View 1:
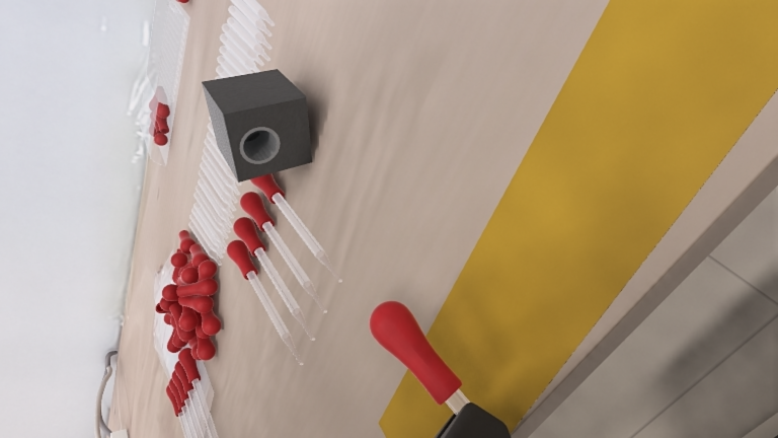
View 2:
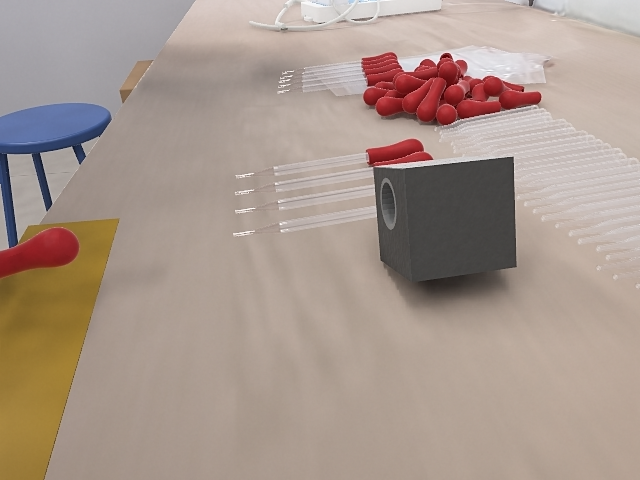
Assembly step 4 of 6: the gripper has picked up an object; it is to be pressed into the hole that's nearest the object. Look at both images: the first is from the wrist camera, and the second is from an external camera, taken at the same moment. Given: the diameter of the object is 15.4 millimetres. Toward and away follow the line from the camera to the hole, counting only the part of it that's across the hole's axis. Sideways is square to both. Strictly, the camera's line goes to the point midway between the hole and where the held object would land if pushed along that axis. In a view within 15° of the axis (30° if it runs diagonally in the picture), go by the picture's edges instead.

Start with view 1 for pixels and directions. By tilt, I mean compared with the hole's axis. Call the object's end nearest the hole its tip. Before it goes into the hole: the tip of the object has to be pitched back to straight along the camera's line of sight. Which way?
Away from the lens
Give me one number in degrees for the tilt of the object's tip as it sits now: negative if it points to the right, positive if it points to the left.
+4°
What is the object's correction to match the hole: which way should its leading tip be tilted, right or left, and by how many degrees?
Right, 4 degrees
